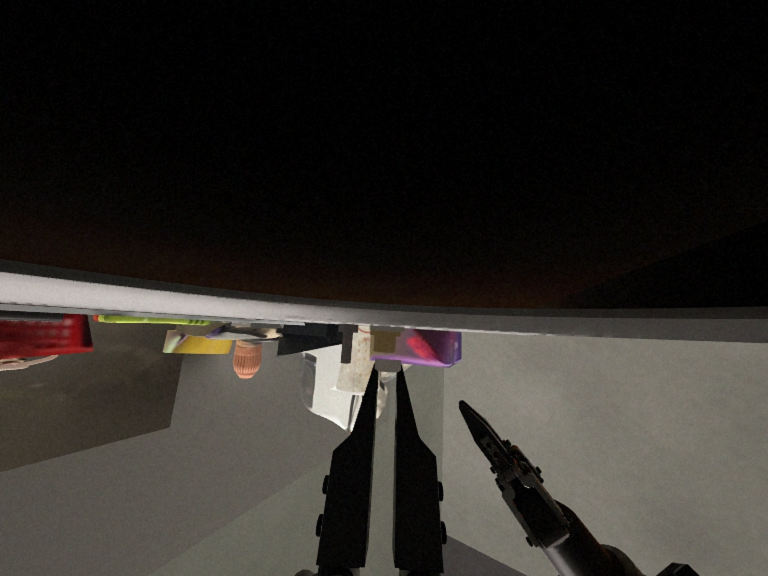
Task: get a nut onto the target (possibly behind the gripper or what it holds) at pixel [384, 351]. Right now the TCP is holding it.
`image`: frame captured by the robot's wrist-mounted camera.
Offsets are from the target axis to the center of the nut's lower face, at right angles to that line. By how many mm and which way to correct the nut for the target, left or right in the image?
1.9 mm left

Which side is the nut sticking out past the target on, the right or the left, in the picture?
right

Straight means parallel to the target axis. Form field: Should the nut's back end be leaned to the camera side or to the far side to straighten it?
The back end should be leaned 8° to the far side.

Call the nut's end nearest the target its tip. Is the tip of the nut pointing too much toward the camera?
No
